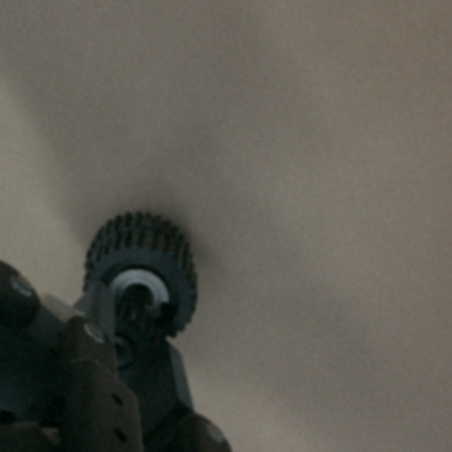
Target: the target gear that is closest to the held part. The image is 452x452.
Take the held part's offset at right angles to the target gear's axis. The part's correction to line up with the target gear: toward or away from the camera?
Toward

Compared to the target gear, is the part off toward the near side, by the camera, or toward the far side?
Toward the far side, 11 mm.

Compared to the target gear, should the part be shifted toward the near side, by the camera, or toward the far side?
Toward the near side, 11 mm.

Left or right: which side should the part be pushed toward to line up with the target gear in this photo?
right

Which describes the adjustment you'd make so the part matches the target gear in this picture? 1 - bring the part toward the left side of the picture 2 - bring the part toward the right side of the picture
2
